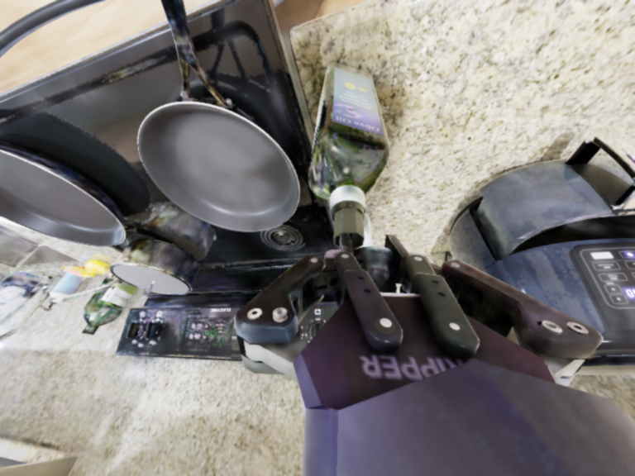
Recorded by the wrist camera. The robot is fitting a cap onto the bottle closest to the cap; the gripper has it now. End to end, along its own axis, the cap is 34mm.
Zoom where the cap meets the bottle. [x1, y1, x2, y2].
[310, 150, 460, 300]
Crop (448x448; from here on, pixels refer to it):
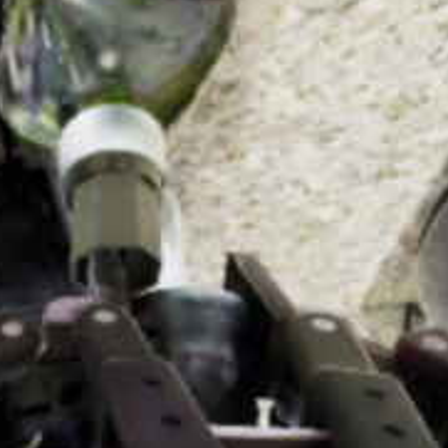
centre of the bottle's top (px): [114, 272]
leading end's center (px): [180, 311]
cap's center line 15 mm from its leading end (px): [184, 371]
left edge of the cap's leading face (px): [116, 313]
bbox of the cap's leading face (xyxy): [116, 286, 246, 332]
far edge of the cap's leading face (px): [179, 332]
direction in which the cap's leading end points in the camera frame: [0.04, -0.90, 0.43]
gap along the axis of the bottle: 14.8 mm
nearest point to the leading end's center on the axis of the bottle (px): [116, 319]
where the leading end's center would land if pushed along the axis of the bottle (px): [175, 263]

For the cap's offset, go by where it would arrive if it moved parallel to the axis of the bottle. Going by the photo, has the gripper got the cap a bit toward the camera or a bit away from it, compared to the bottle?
A bit toward the camera, 2.7 mm.

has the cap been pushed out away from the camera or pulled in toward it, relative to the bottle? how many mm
pulled in toward the camera, 2.7 mm

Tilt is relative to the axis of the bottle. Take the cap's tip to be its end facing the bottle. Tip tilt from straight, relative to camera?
12° toward the camera.

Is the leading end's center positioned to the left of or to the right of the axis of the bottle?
right
